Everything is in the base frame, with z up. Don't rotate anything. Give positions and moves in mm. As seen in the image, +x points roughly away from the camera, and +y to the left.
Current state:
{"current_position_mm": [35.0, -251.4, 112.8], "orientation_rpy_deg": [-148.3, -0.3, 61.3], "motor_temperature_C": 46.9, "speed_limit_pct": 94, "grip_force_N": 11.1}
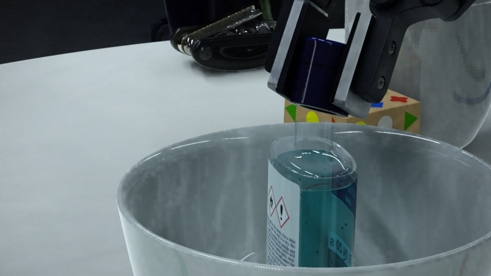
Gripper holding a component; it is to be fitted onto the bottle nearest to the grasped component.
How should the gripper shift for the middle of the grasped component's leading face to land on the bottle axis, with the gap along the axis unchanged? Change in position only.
[-1.7, 1.7, 0.0]
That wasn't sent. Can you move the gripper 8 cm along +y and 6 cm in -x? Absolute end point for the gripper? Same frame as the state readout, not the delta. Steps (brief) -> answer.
Now at [35.0, -251.4, 112.8]
Move by [-60.0, 80.0, 0.0]
x: 35.0 - 60.0 = -25.0
y: -251.4 + 80.0 = -171.4
z: 112.8 + 0.0 = 112.8
Answer: [-25.0, -171.4, 112.8]
